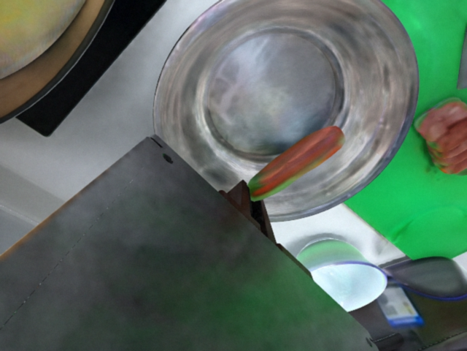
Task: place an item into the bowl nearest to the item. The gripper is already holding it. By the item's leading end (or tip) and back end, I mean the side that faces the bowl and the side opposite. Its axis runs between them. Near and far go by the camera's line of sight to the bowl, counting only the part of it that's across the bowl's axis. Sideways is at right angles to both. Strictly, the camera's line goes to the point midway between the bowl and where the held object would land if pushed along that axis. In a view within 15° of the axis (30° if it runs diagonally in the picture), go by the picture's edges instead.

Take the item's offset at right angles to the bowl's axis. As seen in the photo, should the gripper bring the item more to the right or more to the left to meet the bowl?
It should bring it more to the right.
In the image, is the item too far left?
Yes
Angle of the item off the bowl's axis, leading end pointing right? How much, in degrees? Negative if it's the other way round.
+4.5
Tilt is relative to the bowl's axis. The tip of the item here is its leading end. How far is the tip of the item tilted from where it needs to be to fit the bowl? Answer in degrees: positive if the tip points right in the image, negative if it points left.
+4.5°
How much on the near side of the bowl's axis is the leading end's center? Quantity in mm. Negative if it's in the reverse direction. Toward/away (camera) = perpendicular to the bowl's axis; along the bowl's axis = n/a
+14.0
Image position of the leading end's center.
(284, 153)
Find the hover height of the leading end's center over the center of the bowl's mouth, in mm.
47.7
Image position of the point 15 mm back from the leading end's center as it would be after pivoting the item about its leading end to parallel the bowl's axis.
(289, 166)
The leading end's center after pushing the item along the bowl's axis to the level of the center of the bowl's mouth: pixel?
(273, 121)
